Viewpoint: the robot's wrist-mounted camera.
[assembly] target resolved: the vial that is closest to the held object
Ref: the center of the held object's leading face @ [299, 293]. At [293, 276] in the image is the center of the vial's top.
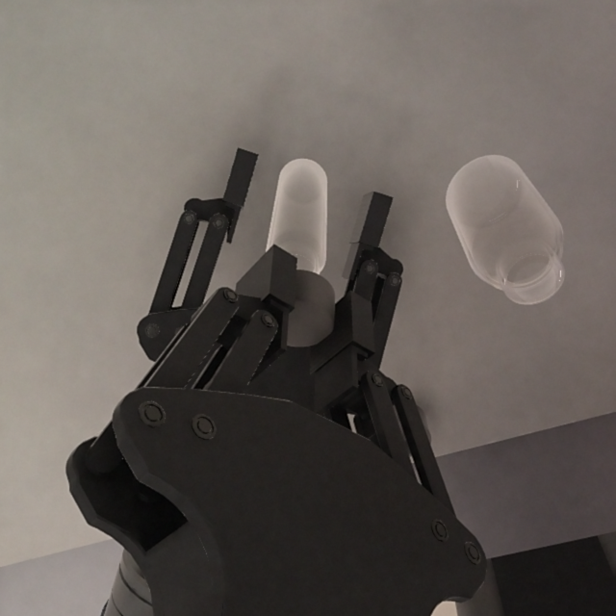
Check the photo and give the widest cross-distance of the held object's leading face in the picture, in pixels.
71 px

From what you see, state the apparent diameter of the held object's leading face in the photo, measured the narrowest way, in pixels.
48 px

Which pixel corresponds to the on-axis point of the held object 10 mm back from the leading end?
[297, 319]

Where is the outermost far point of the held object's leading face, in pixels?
[297, 317]

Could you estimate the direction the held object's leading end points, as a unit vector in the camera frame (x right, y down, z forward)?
[0.06, -0.73, 0.68]

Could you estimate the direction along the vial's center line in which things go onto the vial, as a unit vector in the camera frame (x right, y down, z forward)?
[0.03, -0.54, 0.84]

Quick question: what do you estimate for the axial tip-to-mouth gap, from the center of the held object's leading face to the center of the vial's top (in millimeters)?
18.1 mm

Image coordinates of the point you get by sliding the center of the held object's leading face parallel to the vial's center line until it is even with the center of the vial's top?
[302, 263]

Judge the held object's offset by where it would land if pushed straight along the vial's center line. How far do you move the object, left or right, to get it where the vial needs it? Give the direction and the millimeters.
2.2 mm left

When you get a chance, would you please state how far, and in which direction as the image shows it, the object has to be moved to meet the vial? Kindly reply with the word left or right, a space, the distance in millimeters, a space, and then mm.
left 2.2 mm

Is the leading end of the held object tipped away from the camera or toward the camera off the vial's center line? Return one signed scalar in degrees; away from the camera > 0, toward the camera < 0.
-14.5

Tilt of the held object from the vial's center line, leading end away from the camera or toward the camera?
Toward

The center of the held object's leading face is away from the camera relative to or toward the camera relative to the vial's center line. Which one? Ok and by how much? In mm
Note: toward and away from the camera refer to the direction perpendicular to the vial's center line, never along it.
Toward, 5.0 mm

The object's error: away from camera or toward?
Toward the camera.

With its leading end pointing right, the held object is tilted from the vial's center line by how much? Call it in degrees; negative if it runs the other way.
0.5

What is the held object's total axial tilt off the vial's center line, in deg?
14.5°
